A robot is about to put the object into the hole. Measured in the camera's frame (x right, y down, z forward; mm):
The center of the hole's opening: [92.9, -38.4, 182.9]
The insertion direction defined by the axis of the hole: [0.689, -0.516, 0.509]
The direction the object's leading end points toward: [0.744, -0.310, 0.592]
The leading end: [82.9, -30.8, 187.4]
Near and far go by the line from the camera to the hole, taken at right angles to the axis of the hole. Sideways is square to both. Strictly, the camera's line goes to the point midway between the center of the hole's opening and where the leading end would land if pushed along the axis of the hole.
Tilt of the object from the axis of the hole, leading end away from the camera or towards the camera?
Away

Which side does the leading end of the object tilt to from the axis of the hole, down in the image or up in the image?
Down

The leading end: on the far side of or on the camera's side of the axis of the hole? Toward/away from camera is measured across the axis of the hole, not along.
Far side
